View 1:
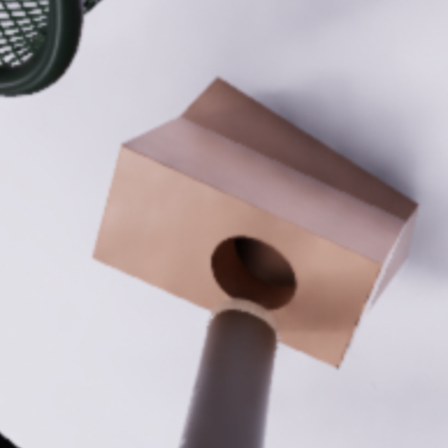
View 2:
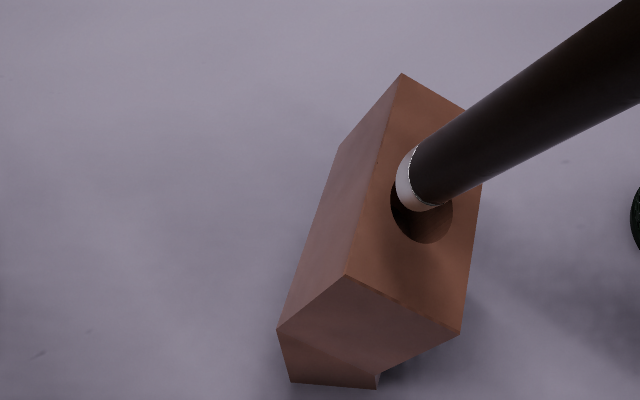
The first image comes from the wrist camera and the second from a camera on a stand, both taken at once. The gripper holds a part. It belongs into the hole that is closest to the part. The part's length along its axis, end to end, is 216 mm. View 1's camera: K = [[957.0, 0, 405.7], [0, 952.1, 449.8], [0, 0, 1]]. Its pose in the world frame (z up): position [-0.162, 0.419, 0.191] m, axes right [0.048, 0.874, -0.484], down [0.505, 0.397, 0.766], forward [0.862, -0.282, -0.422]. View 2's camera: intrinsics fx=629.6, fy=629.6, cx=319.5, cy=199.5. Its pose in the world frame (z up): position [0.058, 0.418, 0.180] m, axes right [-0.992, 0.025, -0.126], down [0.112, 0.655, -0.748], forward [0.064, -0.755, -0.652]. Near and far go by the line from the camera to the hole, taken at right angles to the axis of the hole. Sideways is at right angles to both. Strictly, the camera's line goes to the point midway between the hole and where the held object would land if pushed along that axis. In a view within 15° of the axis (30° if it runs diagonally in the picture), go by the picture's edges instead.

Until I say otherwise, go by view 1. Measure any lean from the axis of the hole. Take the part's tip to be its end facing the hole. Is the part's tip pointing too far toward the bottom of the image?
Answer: No
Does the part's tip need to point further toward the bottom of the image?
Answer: Yes
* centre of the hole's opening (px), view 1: (253,274)
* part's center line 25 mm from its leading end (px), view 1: (237,363)
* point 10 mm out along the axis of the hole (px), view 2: (442,187)
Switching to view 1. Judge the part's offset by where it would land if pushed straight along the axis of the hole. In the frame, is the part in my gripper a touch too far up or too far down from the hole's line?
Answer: down
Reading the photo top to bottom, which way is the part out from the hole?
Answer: Toward the bottom
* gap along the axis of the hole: 11.8 mm
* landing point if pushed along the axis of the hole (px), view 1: (257,306)
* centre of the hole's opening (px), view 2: (422,204)
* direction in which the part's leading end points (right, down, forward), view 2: [-0.36, 0.28, 0.89]
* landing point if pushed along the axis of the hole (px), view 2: (393,202)
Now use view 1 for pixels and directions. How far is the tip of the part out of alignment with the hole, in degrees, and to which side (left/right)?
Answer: 11.6 degrees, left
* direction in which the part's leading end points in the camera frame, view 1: [-0.06, -0.55, 0.84]
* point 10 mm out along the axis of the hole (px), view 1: (243,285)
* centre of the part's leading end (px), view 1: (245,320)
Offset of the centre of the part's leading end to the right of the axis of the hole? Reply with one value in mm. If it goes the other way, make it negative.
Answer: +0.5
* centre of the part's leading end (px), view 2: (417,181)
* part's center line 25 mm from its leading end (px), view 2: (472,147)
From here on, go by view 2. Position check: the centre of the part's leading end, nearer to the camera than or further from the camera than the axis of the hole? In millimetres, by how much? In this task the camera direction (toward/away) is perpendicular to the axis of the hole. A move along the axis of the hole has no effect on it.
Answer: nearer, 7.6 mm
